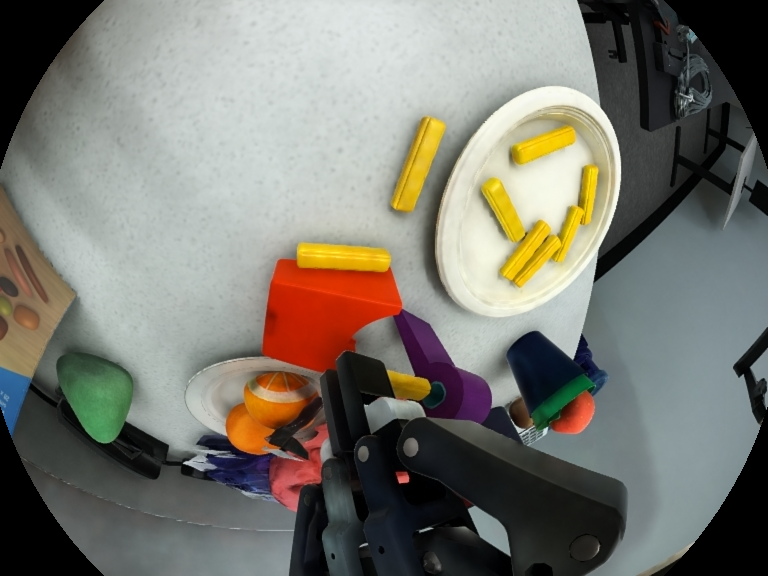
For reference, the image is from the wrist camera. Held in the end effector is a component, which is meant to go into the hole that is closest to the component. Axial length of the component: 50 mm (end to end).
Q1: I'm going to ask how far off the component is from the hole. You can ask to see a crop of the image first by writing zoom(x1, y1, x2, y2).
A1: zoom(370, 350, 470, 450)
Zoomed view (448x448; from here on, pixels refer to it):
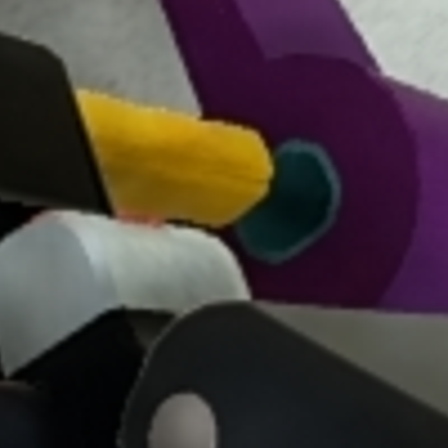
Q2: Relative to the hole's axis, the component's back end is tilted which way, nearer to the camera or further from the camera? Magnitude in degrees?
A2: 3 degrees further
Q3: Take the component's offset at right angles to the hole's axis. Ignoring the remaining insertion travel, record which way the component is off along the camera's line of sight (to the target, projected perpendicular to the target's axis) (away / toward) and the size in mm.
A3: Away, 1.7 mm
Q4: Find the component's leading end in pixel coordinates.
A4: [240, 179]
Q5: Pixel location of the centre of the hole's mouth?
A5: [284, 202]
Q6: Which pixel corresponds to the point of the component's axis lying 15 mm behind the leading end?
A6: [155, 163]
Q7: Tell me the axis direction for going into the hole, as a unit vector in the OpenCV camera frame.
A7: [0.69, 0.41, 0.59]
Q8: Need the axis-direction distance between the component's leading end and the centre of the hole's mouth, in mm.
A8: 8.0
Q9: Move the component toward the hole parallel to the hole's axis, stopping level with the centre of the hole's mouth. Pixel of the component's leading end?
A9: [277, 188]
